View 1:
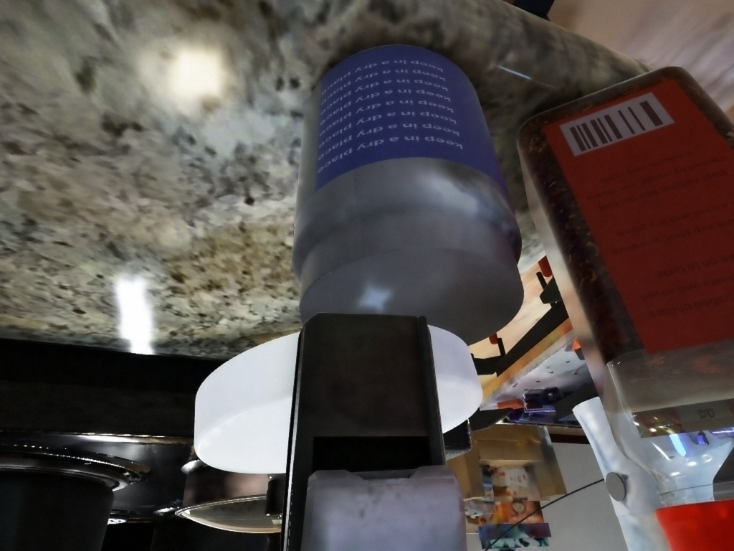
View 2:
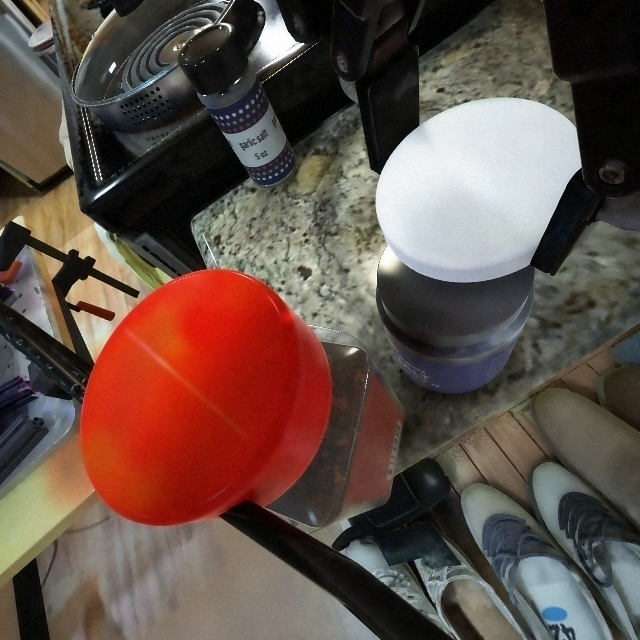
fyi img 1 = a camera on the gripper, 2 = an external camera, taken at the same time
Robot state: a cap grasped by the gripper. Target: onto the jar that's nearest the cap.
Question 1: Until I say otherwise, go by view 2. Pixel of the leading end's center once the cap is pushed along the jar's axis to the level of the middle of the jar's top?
x=468, y=229

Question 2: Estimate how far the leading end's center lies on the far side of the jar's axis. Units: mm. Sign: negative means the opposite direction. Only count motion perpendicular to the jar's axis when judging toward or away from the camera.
18.2

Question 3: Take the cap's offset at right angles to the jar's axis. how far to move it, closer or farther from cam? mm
closer, 18.2 mm

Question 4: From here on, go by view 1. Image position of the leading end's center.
x=339, y=388

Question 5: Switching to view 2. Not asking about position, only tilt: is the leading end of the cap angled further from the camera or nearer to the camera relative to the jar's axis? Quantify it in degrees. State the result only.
9° further

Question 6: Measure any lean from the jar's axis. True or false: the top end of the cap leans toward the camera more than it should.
True

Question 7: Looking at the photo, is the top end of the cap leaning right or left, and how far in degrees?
Left, 3°

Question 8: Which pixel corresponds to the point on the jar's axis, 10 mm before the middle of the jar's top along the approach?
x=449, y=253

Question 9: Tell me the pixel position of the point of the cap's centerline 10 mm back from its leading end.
x=470, y=181

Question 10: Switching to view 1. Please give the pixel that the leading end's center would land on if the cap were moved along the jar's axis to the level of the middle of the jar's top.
x=339, y=324

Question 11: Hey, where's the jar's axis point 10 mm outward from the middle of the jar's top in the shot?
x=414, y=350

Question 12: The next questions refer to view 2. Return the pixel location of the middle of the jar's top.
x=449, y=267

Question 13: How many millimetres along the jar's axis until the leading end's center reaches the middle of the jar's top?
17.6 mm

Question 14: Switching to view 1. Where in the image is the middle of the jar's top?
x=410, y=315

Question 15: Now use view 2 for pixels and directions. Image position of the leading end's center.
x=470, y=198

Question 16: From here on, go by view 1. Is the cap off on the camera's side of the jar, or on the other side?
the other side

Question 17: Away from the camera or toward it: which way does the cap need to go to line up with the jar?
toward

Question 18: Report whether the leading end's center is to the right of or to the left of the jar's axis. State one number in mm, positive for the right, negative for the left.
-19.0

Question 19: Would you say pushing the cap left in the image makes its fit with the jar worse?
Yes
